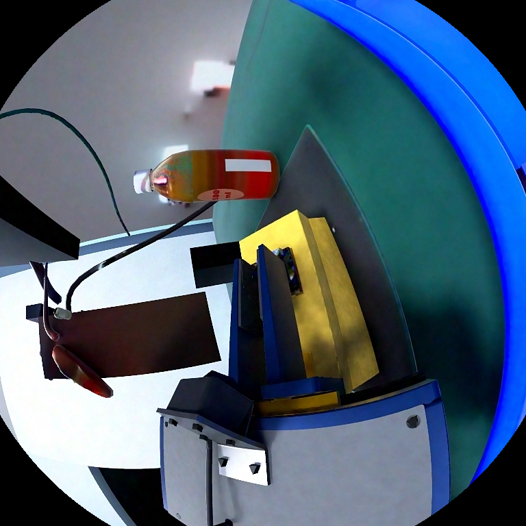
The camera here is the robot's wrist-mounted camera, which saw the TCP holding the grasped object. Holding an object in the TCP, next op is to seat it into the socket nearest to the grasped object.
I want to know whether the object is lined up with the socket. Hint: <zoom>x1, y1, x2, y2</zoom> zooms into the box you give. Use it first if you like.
<zoom>210, 200, 320, 310</zoom>
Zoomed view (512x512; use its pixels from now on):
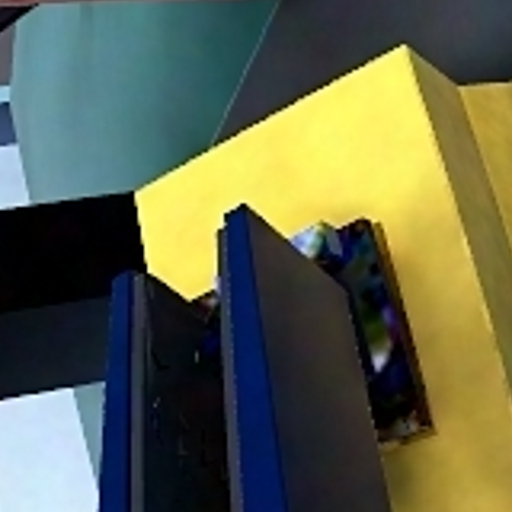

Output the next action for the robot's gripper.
Tilt the object's tail end 3° to the far side, pivoting on its leading end. Twist it 2° clockwise, as seen from its tail end. Then push it straight in.

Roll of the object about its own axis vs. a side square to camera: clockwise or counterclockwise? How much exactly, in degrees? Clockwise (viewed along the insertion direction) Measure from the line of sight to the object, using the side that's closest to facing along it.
counterclockwise, 31°

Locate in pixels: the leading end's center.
(307, 360)

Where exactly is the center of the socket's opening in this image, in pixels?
(315, 360)

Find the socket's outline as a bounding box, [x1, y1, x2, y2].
[211, 218, 437, 493]

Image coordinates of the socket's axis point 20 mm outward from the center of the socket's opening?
(246, 347)

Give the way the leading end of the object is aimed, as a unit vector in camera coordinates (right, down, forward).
[0.55, 0.17, 0.82]

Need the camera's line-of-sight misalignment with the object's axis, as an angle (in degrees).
31°

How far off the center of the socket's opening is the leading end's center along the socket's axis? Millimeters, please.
1.7 mm

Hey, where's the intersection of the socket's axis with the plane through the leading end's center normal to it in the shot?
(309, 359)

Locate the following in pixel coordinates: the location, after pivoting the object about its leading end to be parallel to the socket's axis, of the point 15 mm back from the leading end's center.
(256, 351)

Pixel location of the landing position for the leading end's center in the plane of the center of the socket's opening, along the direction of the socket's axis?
(312, 361)
